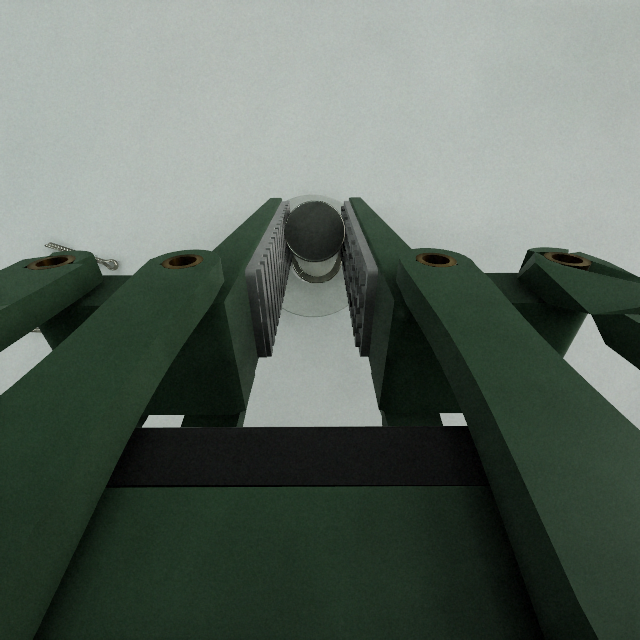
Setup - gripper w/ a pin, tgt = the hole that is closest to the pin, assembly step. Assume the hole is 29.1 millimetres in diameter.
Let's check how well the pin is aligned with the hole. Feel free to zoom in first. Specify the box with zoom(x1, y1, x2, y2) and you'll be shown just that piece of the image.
zoom(240, 200, 360, 320)
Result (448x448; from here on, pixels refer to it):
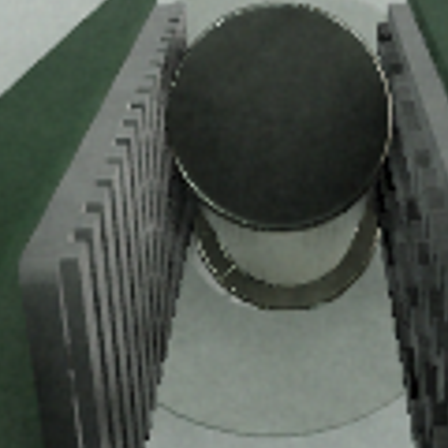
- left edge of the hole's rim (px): (180, 218)
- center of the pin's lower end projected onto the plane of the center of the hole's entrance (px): (286, 218)
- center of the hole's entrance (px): (272, 218)
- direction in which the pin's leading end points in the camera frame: [0.00, -0.07, 1.00]
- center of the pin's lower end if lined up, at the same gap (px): (271, 219)
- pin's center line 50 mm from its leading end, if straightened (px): (289, 222)
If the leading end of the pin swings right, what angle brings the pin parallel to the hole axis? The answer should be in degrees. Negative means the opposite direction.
-1
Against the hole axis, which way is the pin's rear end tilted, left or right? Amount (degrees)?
left, 1°
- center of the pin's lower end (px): (287, 219)
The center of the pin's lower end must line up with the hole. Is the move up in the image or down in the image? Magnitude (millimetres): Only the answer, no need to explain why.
0 mm
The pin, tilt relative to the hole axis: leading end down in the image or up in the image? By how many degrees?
down, 8°
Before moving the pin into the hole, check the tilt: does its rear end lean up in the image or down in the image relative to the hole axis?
up
